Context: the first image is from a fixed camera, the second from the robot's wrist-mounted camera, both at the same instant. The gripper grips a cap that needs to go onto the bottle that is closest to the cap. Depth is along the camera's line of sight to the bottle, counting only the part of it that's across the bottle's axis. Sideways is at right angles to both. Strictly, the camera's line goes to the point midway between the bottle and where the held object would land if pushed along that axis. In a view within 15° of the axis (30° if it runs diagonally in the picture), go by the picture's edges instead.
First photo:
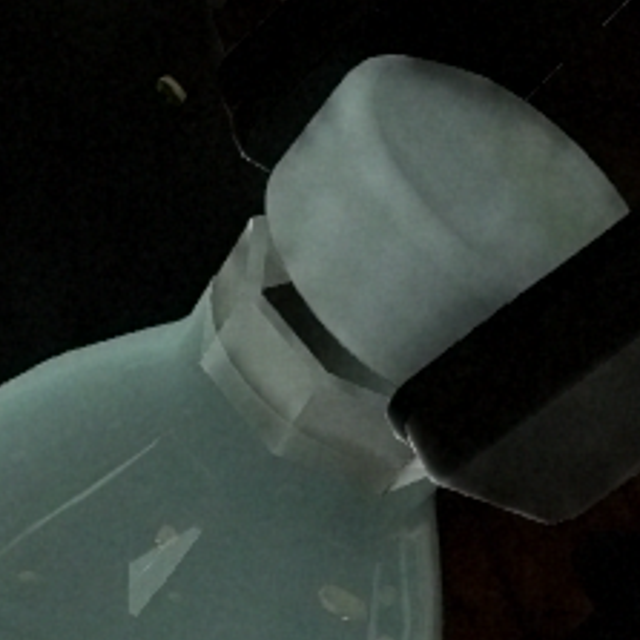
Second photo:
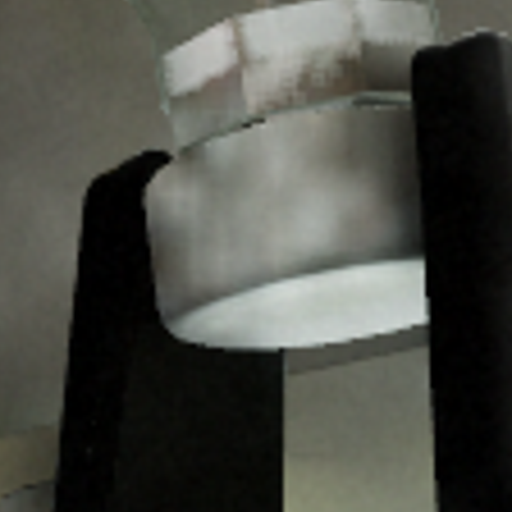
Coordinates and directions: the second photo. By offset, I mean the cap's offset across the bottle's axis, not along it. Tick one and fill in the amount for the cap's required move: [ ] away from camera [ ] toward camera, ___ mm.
Away from camera, 2.0 mm
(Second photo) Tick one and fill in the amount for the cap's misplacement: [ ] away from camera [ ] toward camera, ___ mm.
Toward camera, 2.0 mm
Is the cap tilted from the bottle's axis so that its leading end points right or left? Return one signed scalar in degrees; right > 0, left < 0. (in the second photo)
1
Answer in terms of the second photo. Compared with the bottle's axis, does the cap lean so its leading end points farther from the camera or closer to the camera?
Farther
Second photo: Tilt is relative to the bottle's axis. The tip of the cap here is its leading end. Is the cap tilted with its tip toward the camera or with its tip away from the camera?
It's tilted 6° with its tip away from the camera.
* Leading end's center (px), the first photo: (422, 284)
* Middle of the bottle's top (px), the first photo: (379, 306)
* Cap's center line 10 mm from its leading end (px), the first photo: (498, 198)
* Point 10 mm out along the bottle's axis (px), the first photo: (440, 217)
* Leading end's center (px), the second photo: (317, 171)
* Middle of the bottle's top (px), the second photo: (313, 137)
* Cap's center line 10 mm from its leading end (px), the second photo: (338, 286)
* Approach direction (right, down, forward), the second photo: [-0.17, -0.95, 0.26]
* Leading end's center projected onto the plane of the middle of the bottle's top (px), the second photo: (310, 132)
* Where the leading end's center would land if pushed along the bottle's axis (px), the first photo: (401, 314)
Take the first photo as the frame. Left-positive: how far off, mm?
-1.8 mm
